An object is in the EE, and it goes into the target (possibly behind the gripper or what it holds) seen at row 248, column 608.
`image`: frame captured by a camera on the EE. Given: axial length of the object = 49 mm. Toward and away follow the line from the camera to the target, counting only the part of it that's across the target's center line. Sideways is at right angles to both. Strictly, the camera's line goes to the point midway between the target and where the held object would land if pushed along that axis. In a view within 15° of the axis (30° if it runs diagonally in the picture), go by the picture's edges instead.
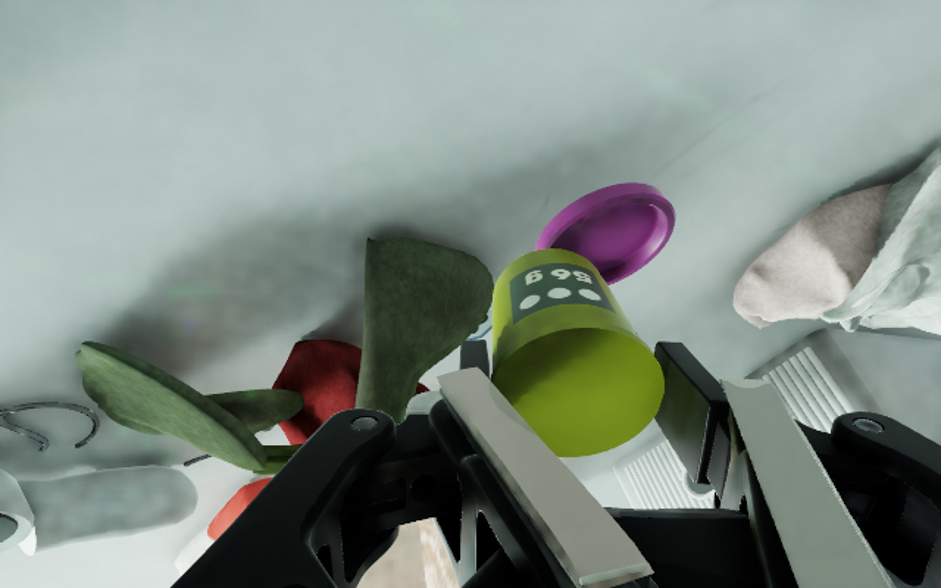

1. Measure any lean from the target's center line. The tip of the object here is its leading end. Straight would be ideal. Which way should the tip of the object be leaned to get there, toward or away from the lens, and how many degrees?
Toward the lens, 26°
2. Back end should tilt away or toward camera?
away
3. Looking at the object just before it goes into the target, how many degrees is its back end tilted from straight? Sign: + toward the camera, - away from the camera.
+26°
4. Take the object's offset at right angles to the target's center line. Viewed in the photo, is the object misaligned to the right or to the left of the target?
Left
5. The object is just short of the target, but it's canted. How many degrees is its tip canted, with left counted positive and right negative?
-5°
